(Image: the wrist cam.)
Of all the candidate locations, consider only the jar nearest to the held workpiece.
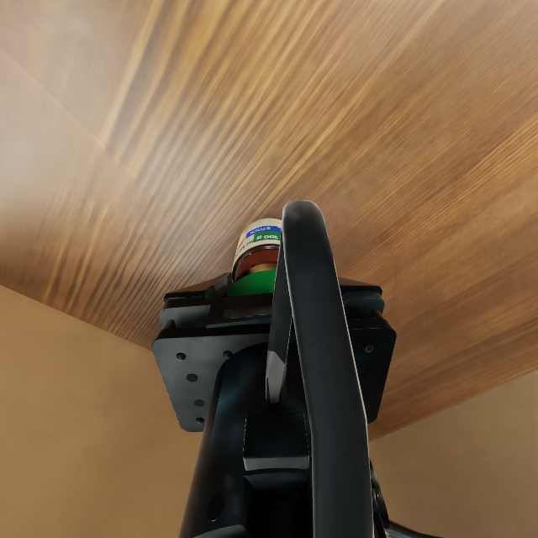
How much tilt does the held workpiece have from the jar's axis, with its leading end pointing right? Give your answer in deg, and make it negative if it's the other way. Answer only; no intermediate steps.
0
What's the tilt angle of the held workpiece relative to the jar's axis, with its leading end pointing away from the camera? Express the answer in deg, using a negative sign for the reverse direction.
-13
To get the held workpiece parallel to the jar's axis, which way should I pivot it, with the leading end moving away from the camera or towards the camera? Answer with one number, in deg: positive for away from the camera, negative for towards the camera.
13
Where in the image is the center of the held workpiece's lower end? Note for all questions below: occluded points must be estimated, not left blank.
(271, 300)
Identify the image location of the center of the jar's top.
(270, 293)
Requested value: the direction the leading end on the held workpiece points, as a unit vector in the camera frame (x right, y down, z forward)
[-0.02, -0.72, 0.69]
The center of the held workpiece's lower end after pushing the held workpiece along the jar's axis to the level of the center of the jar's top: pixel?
(271, 292)
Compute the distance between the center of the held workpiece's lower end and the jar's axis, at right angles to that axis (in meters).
0.001 m
